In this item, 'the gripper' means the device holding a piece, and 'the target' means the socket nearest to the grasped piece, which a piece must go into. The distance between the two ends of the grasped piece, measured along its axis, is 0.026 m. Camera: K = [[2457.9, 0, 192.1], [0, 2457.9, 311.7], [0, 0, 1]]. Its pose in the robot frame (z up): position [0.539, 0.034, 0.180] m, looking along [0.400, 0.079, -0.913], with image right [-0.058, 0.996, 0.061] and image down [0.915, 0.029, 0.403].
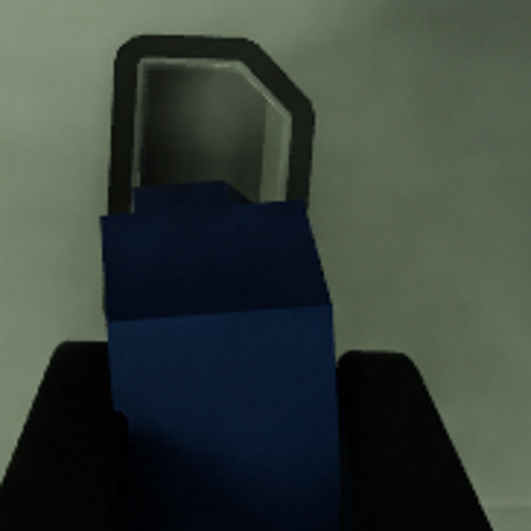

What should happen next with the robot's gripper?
Shift the piece 2 mm to the right. Then guide it straight in.
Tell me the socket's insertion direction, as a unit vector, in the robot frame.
[0.00, 0.00, -1.00]
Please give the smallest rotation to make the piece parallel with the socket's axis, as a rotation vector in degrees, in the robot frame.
[0, 0, 0]
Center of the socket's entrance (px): [209, 190]
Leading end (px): [202, 302]
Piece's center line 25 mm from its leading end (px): [229, 479]
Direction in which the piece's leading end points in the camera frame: [-0.06, -0.40, 0.92]
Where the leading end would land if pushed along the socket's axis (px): [185, 196]
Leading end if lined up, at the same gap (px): [228, 295]
